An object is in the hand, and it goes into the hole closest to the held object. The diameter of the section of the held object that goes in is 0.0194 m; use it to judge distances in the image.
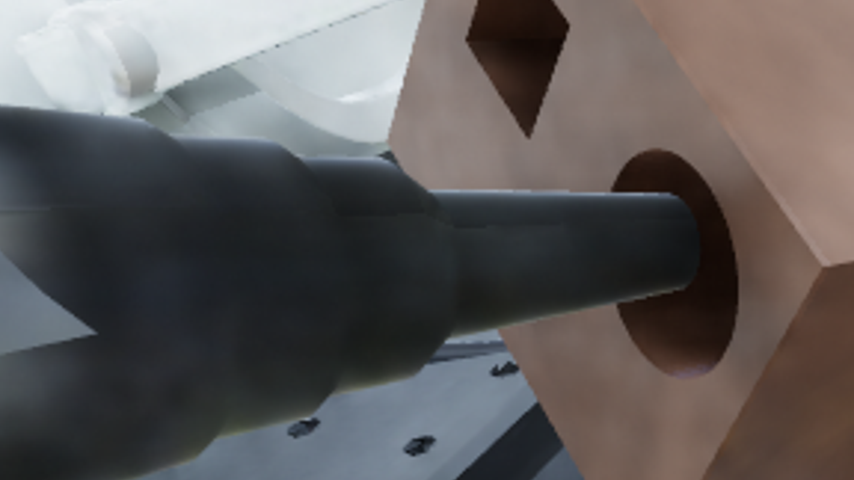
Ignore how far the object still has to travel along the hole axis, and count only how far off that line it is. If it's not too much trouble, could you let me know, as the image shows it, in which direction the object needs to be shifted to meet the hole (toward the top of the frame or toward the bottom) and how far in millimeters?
Toward the bottom of the frame, 2.4 mm
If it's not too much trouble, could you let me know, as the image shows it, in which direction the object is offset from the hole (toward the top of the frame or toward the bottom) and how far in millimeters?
Toward the top of the frame, 2.4 mm
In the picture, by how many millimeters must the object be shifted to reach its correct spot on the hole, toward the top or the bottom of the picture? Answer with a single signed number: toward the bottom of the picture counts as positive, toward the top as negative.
+2.4 mm
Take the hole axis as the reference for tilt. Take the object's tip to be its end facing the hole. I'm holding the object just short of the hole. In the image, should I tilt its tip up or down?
Up
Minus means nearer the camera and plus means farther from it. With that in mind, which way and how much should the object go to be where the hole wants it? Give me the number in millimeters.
+6.0 mm
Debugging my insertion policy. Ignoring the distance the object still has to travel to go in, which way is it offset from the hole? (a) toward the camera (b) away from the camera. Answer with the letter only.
a
